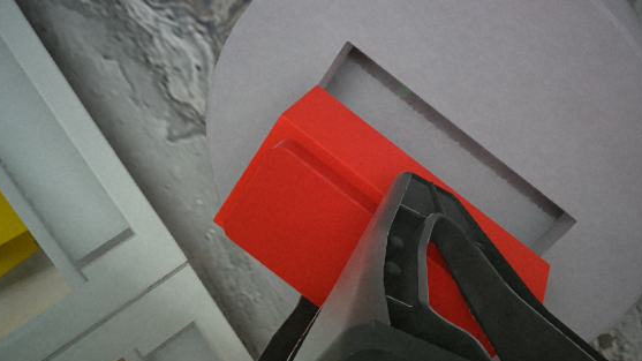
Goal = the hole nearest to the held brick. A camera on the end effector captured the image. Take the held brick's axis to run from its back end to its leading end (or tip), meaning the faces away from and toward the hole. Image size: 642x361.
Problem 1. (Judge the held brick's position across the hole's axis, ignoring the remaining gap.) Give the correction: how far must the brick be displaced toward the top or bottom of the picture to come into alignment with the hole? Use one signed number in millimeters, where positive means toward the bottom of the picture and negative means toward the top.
-1.4 mm
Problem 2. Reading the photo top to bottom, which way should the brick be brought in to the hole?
Toward the top
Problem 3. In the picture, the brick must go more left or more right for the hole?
More right
